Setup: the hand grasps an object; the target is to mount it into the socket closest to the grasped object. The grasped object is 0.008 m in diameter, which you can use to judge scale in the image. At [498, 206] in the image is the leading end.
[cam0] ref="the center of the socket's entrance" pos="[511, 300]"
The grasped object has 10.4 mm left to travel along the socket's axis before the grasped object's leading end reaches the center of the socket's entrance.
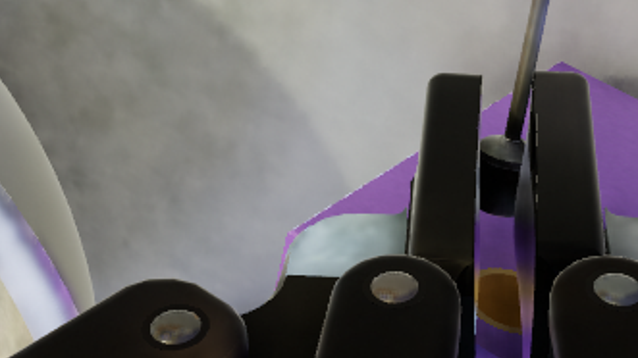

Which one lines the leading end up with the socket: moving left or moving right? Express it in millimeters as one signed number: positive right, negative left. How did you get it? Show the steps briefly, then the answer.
Leading end at [498, 206], socket at [511, 300]
Gap along the axis ≈ 10.4 mm
Pushed straight in, it lands at [476, 270]
Its miss has a component of 42.2 px left
Scale that way ≈ 7.87 px/mm
Offset = 42.2 / 7.87 = 5.4 mm
Answer: +5.4
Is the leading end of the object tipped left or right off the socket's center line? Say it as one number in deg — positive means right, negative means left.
+6
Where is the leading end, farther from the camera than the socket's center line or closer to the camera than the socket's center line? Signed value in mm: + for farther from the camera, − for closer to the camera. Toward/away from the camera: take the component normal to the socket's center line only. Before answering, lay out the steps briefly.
Leading end at [498, 206], socket at [511, 300]
Gap along the axis ≈ 10.4 mm
Pushed straight in, it lands at [476, 270]
Its miss has a component of 16.7 px farther from the camera
Scale that way ≈ 4.61 px/mm
Offset = 16.7 / 4.61 = 3.6 mm
Answer: +3.6
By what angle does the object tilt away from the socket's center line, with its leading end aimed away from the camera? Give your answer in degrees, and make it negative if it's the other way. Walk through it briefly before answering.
If it were straight, the object would be seen about 58° from end-on
It's seen about 66° from end-on
Its rear end leans 66 - 58 = 8° farther from the camera, so its leading end points closer to the camera
Answer: -8
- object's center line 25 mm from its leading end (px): [537, 16]
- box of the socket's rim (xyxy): [471, 273, 551, 328]
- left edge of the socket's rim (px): [471, 286]
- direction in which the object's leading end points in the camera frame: [-0.16, 0.92, 0.36]
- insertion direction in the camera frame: [-0.23, 0.84, 0.50]
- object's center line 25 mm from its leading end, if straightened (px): [555, 31]
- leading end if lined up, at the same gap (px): [534, 235]
